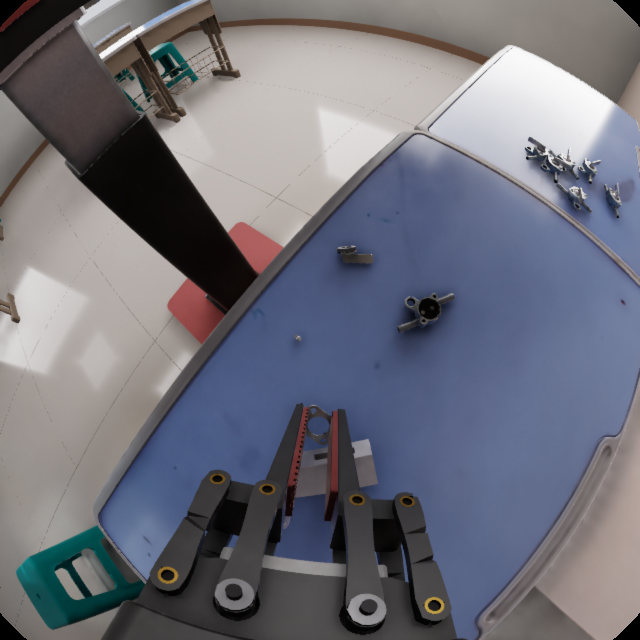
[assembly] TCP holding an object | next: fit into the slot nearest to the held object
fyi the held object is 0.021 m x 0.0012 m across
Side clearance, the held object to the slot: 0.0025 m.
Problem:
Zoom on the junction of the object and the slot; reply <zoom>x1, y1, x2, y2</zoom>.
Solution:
<zoom>260, 380, 360, 480</zoom>
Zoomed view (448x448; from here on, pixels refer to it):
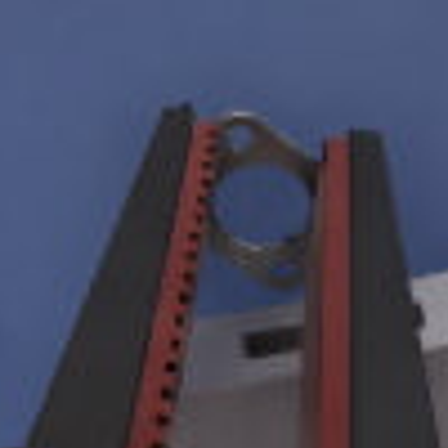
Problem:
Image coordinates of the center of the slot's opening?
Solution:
(331, 331)
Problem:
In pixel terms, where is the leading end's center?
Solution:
(289, 289)
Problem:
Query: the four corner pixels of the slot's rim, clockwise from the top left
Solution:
(240, 334), (422, 300), (425, 326), (239, 360)
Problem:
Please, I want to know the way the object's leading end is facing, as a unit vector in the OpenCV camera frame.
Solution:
[0.26, 0.95, 0.18]
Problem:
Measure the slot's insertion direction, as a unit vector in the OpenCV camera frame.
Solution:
[0.23, 0.95, 0.19]
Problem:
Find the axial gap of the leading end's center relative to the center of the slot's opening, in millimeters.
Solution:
1.9
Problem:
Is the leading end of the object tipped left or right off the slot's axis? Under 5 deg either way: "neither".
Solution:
neither
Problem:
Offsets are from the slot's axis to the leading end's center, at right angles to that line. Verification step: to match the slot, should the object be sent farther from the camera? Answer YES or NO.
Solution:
NO
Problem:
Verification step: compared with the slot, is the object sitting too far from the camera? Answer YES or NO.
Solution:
YES
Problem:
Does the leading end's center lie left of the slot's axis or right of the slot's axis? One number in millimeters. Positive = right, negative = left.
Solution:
-4.0
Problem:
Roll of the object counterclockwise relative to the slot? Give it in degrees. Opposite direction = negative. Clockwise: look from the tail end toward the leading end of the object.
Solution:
-2
